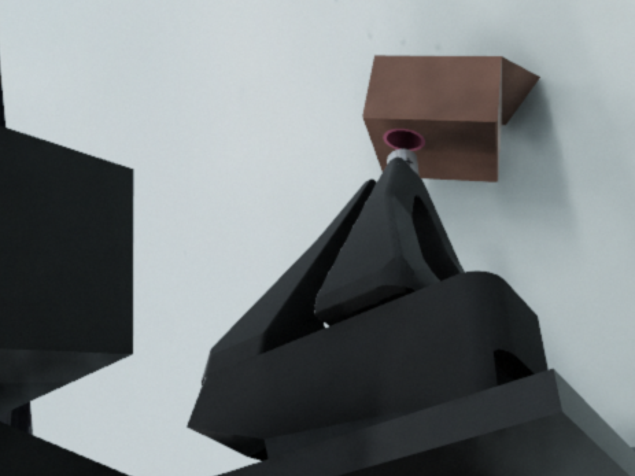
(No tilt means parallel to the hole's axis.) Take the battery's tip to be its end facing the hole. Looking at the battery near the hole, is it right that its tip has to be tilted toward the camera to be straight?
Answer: Yes
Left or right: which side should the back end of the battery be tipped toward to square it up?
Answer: Left
